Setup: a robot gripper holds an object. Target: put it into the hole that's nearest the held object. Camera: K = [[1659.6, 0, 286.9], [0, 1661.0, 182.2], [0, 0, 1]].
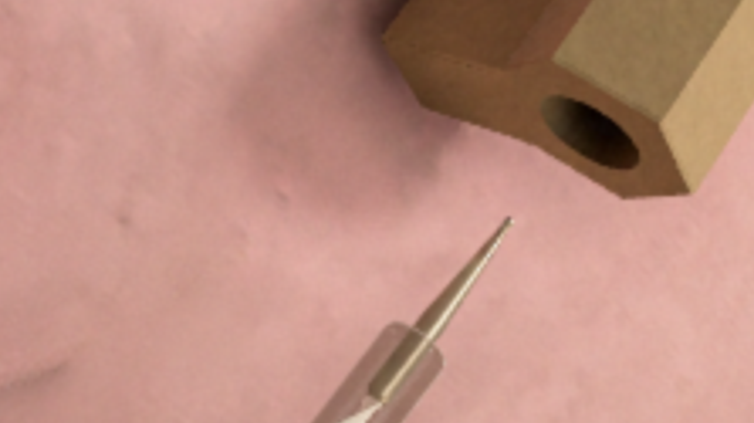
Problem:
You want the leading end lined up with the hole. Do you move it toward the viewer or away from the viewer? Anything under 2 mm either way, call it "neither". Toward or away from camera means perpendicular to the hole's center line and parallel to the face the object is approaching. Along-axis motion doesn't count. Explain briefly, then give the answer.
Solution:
Leading end at (511, 218), hole at (589, 133)
Gap along the axis ≈ 15.1 mm
Pushed straight in, it lands at (583, 112)
Its miss has a component of 14.1 px toward the viewer
Scale that way ≈ 3.66 px/mm
Offset = 14.1 / 3.66 = 3.9 mm
Answer: Away

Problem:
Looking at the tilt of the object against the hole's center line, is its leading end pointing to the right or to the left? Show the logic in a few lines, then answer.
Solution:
Leading end at (511, 218)
20 mm back along its center line: (401, 363)
If it were straight, that would be at (411, 366)
The difference has a component of 9.7 px to the left
At about 9.52 px/mm, that's 9.7 / 9.52 = 1.0 mm
Its rear end leans asin(1.0 / 20) = 3° that way, so its leading end points to the right
Answer: Right

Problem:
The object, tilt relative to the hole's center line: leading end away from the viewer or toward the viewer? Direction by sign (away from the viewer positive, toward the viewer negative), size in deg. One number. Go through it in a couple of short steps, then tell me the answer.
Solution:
Leading end at (511, 218)
20 mm back along its center line: (401, 363)
If it were straight, that would be at (411, 366)
The difference has a component of 3.9 px away from the viewer
At about 2.26 px/mm, that's 3.9 / 2.26 = 1.7 mm
Its rear end leans asin(1.7 / 20) = 5° that way, so its leading end points toward the viewer
Answer: -5
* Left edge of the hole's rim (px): (540, 101)
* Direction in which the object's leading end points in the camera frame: [0.61, -0.77, 0.19]
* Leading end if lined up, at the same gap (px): (518, 237)
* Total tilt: 6 degrees
